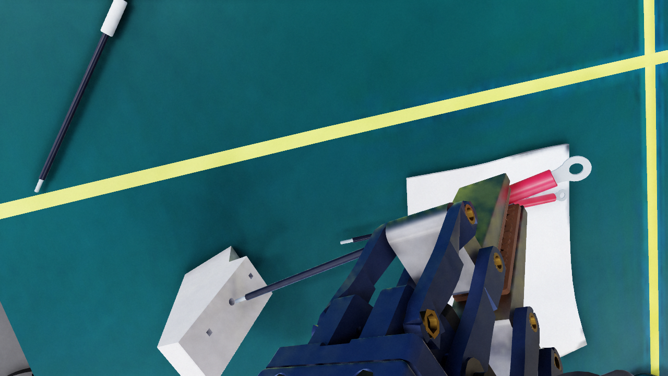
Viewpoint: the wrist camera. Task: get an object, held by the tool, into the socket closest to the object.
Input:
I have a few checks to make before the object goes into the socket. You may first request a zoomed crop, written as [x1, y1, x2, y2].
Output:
[200, 250, 300, 350]
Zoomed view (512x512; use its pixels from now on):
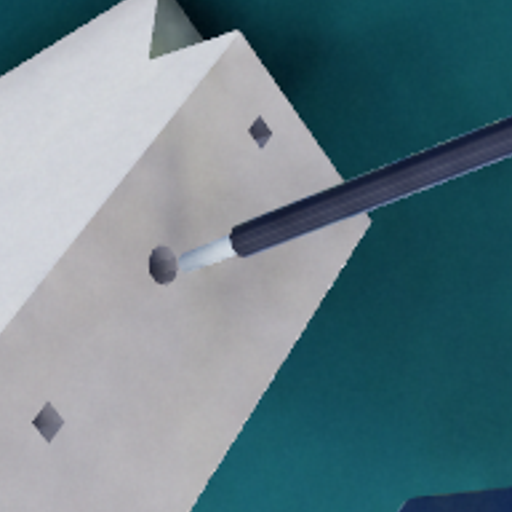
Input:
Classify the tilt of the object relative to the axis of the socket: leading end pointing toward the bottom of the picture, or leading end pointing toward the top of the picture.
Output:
down
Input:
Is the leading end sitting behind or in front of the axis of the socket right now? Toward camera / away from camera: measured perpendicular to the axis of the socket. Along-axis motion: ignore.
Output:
behind
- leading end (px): x=185, y=263
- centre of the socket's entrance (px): x=163, y=265
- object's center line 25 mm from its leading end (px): x=331, y=205
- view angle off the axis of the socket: 44°
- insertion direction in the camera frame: [-0.82, 0.33, 0.47]
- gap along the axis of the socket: 2.1 mm
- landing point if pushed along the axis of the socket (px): x=173, y=266
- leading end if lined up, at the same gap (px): x=175, y=261
